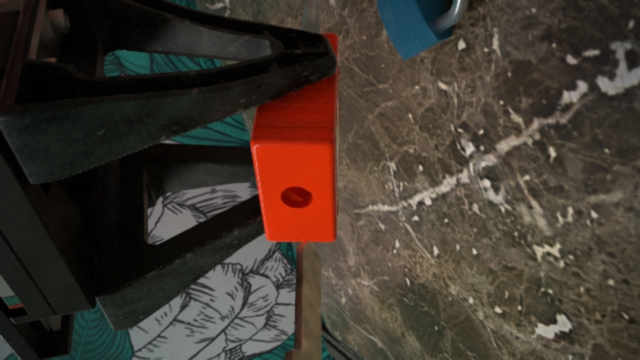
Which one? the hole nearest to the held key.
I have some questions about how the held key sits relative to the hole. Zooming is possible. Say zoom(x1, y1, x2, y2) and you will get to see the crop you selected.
zoom(140, 110, 390, 360)
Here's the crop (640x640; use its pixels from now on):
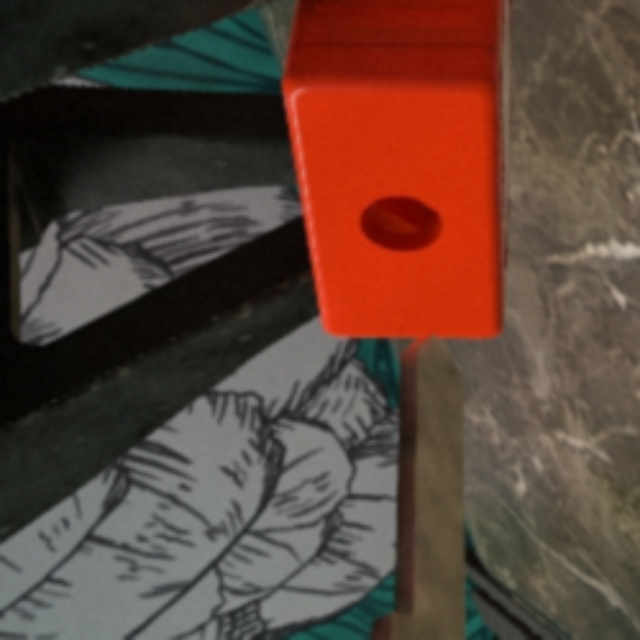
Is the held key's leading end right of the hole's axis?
yes
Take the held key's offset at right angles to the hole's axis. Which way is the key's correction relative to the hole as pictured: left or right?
Left
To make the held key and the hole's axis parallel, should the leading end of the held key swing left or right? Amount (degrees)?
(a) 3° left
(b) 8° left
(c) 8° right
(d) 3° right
d
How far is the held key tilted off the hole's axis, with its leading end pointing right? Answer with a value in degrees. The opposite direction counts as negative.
-3
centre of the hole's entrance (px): [401, 224]
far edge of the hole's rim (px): [399, 251]
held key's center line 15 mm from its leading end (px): [430, 483]
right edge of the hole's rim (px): [443, 227]
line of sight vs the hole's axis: 49°
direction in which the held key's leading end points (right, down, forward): [0.00, -0.75, 0.66]
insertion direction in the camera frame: [0.04, -0.73, 0.69]
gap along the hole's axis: 14.5 mm
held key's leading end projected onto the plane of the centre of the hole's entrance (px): [440, 226]
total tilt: 3°
